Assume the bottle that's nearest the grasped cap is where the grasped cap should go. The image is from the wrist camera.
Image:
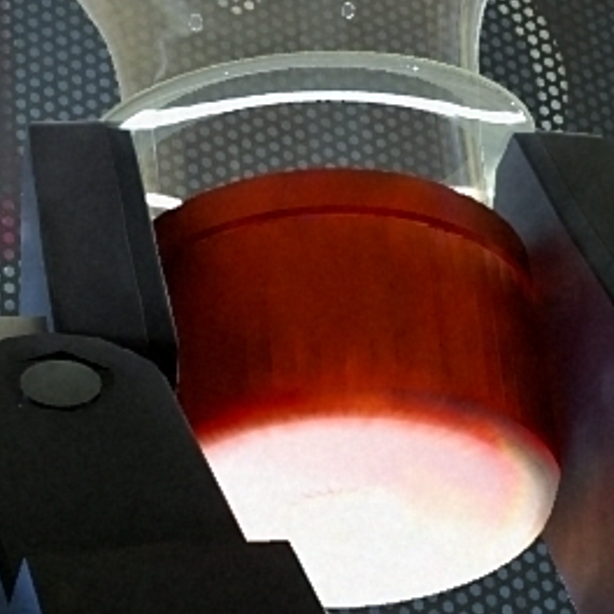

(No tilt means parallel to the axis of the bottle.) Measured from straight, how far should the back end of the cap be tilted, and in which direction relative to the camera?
11°, away from the camera
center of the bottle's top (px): x=306, y=176
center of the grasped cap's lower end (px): x=317, y=292
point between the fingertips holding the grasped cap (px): x=297, y=245
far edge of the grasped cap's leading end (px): x=327, y=401
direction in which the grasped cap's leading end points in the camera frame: [0.02, -0.73, 0.68]
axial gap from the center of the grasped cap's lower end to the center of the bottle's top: 9 mm
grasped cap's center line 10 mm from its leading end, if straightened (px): x=330, y=432
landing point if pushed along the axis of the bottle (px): x=306, y=175
